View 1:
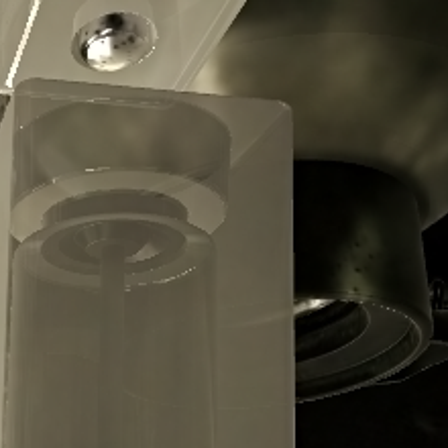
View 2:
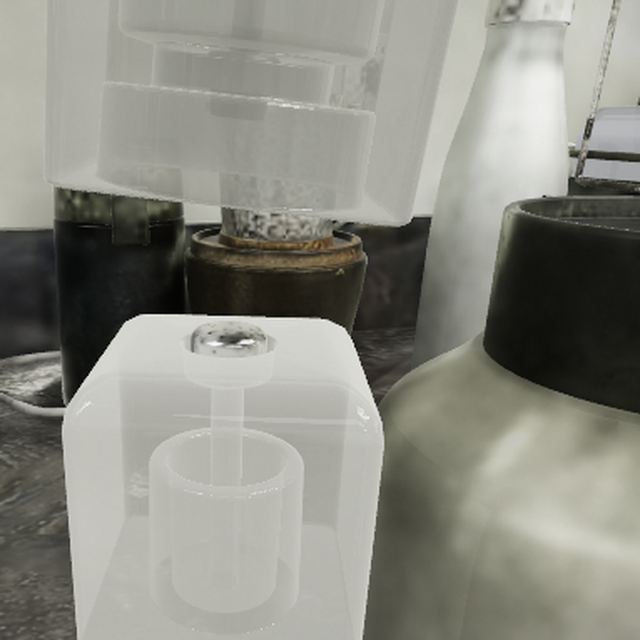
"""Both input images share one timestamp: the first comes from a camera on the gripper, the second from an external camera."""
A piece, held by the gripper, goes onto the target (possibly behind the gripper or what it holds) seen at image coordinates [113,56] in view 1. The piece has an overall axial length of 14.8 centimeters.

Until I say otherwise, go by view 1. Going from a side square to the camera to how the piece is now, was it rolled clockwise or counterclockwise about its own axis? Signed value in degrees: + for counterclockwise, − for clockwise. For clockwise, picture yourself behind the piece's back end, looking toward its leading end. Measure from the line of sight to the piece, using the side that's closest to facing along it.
-17
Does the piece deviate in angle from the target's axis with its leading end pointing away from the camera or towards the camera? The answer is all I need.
towards
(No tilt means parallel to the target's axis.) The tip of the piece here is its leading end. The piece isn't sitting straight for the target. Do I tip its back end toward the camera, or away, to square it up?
Toward
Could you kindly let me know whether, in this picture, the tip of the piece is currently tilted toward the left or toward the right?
The tip is tilted toward the right.
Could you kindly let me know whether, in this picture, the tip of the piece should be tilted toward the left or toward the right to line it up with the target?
The tip should be tilted toward the left.
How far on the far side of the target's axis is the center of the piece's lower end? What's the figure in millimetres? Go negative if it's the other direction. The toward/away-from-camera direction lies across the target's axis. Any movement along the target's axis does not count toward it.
-0.7
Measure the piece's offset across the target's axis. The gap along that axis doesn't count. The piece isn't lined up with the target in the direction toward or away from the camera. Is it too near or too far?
Too near
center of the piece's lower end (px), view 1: (114, 156)
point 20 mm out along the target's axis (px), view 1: (117, 147)
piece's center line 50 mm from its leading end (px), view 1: (109, 416)
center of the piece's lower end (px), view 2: (228, 186)
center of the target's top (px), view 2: (229, 325)
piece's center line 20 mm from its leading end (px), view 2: (245, 42)
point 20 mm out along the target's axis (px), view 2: (231, 201)
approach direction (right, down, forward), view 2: [0.00, 0.93, 0.38]
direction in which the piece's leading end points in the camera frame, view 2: [-0.11, 0.91, 0.40]
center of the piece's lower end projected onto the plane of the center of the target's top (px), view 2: (226, 326)
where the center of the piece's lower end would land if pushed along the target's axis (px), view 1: (110, 54)
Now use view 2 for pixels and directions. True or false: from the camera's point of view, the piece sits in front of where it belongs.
True
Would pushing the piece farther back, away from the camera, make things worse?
No
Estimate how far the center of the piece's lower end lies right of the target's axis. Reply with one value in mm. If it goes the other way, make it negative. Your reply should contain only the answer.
-0.5
